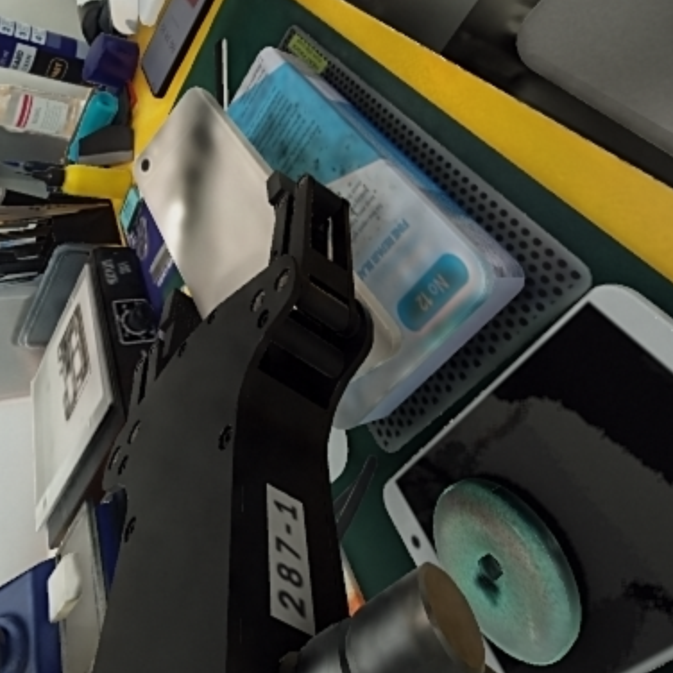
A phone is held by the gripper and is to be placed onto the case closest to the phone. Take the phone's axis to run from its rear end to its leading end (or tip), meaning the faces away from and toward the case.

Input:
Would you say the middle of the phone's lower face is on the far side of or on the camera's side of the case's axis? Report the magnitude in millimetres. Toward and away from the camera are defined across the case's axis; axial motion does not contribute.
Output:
camera's side, 10 mm

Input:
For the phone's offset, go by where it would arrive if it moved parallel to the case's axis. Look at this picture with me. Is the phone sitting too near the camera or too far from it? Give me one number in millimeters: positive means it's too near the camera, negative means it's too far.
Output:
+10 mm

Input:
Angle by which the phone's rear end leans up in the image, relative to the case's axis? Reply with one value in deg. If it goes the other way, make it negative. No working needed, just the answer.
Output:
1

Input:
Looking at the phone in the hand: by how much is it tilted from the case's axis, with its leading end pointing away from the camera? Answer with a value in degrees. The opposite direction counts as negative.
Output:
14

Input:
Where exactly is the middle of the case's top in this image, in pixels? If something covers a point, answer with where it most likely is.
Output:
(292, 198)

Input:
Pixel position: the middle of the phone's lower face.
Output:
(237, 231)

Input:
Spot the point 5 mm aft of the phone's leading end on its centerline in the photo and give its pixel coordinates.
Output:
(230, 230)

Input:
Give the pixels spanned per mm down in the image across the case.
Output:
1.9

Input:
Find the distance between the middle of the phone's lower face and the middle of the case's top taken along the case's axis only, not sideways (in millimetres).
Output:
42 mm

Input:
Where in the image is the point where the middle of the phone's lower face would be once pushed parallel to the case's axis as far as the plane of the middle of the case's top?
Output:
(303, 235)

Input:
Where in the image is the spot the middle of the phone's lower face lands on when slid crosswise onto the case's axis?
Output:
(228, 190)

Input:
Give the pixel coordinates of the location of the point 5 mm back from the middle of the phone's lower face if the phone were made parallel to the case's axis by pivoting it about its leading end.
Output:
(228, 230)
